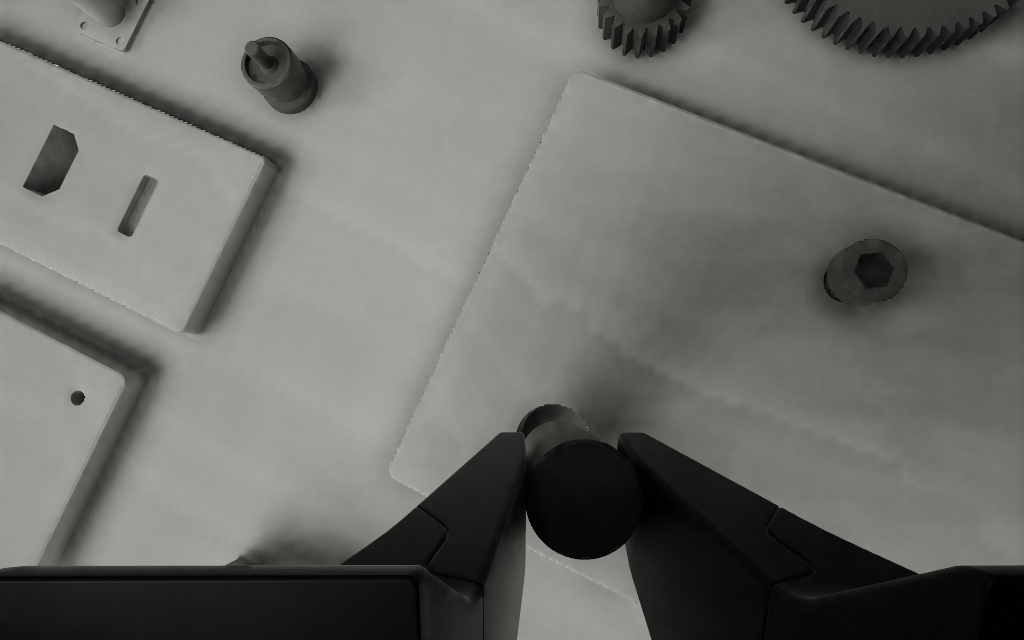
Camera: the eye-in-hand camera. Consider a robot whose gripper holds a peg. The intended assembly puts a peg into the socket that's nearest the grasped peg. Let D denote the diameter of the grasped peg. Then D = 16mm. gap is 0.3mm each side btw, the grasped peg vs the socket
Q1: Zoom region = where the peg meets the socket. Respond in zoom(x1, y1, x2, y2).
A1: zoom(480, 380, 640, 540)
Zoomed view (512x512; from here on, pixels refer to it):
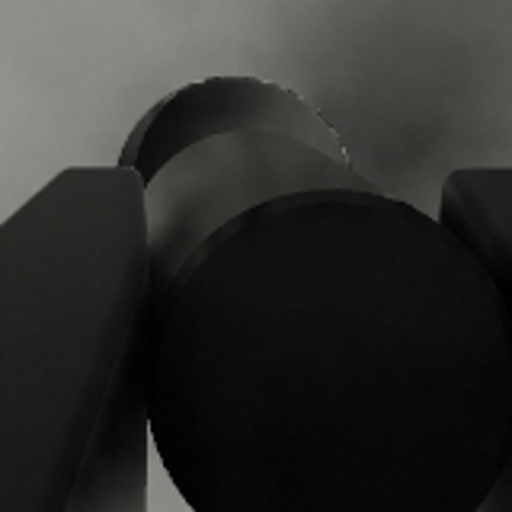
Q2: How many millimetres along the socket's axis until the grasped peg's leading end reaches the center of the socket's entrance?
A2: Hard to tell when looking along the axis: roughly 0 to 16 mm. A side view would settle it.
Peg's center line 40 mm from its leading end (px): [312, 348]
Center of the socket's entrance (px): [233, 198]
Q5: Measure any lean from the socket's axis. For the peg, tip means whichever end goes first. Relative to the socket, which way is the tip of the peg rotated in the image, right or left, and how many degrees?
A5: Left, 6.8 degrees
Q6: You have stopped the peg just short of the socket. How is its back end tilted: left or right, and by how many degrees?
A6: Right, 6.8°
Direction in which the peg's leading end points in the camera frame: [0.00, 0.10, 1.00]
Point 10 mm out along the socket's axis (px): [225, 210]
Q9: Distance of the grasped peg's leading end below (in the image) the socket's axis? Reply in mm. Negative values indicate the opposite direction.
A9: 2.7
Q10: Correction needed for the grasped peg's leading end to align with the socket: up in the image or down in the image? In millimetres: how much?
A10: Up, 2.7 mm
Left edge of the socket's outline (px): [113, 196]
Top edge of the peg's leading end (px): [248, 129]
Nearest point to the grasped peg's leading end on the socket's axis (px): [225, 211]
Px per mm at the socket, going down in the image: 14.4
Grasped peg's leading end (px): [249, 253]
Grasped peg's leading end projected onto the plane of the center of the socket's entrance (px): [256, 237]
